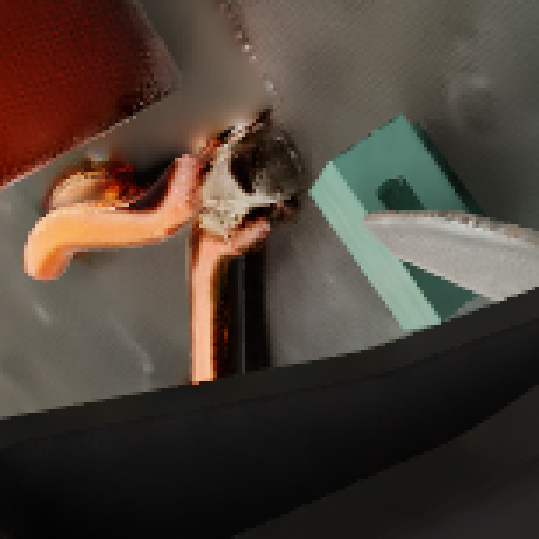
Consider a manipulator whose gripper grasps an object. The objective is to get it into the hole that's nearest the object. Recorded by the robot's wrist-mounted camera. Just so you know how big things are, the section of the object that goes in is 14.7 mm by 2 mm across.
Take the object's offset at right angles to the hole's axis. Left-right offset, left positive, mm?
6.3 mm

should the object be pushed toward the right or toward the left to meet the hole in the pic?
toward the right

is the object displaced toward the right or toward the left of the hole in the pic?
toward the left

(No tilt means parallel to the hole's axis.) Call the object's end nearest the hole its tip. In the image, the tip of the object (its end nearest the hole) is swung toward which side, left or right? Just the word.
left

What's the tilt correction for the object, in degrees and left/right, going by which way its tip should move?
8° right

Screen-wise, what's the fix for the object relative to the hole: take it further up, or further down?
Take it further up on the screen.

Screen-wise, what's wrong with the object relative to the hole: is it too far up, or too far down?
It's too far down on the screen.

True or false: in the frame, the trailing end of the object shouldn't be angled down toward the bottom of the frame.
True

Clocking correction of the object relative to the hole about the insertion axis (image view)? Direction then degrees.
CW 12 deg

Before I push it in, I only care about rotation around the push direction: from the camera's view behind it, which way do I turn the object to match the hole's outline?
Clockwise

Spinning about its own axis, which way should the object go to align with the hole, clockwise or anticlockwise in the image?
It should go clockwise.
